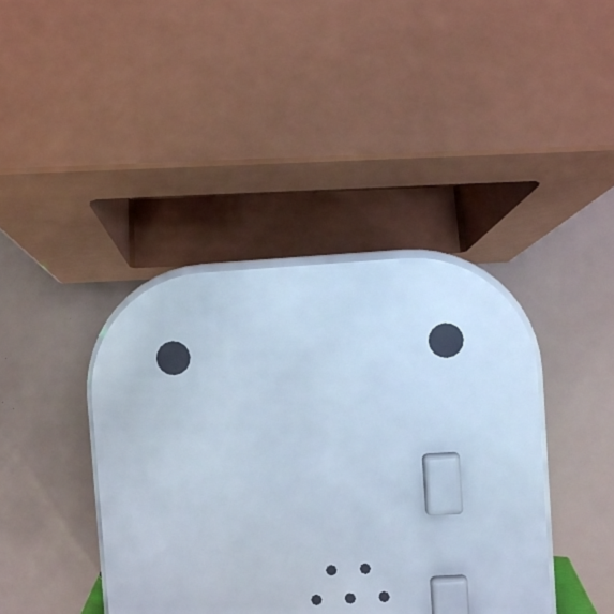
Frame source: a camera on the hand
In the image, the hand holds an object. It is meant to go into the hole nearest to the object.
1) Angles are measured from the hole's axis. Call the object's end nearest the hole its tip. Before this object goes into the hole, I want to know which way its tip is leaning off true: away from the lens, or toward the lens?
Toward the lens
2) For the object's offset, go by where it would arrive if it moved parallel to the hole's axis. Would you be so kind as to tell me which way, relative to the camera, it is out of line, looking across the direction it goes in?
Toward the camera
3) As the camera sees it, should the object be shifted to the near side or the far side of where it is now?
the far side
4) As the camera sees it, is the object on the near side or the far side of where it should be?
the near side
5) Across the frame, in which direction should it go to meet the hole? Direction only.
right
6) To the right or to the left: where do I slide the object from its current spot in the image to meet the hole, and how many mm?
To the right, 0.9 mm
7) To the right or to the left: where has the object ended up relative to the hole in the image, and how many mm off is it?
To the left, 0.9 mm
